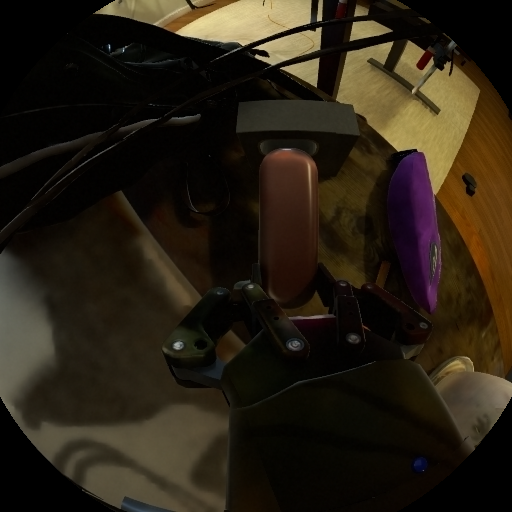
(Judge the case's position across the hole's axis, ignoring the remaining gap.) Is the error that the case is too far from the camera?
No
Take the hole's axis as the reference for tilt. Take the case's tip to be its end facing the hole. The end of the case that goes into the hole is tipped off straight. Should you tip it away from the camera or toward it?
away
